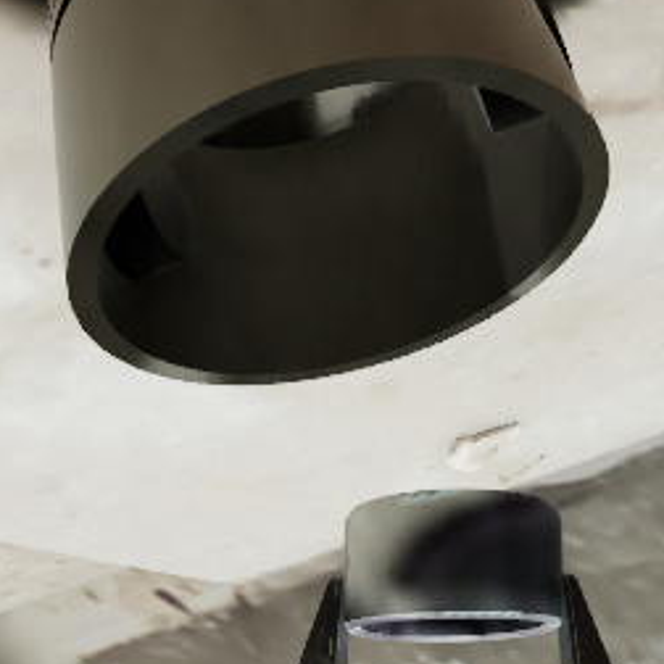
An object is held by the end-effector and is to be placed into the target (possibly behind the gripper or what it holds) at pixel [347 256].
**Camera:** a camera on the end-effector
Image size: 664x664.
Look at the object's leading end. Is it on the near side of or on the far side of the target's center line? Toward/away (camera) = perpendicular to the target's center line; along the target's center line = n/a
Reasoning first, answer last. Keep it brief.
Leading end at (452, 516), target at (347, 256)
Gap along the axis ≈ 23.1 mm
Pushed straight in, it lands at (407, 367)
Its miss has a component of 122.2 px to the far side
Scale that way ≈ 3.54 px/mm
Offset = 122.2 / 3.54 = 34.5 mm
Answer: far side
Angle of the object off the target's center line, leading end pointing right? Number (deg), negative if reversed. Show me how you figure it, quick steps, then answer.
Leading end at (452, 516)
10 mm back along its center line: (454, 588)
If it were straight, that would be at (473, 585)
The difference has a component of 19.6 px left
At about 7.43 px/mm, that's 19.6 / 7.43 = 2.6 mm
Its rear end leans asin(2.6 / 10) = 15° that way, so its leading end points right
Answer: 15
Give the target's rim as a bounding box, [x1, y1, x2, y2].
[97, 80, 582, 374]
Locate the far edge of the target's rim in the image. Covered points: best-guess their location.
(379, 355)
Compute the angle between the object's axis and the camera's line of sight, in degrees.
76
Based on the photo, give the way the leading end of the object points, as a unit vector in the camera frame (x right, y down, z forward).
[-0.02, -0.96, 0.29]
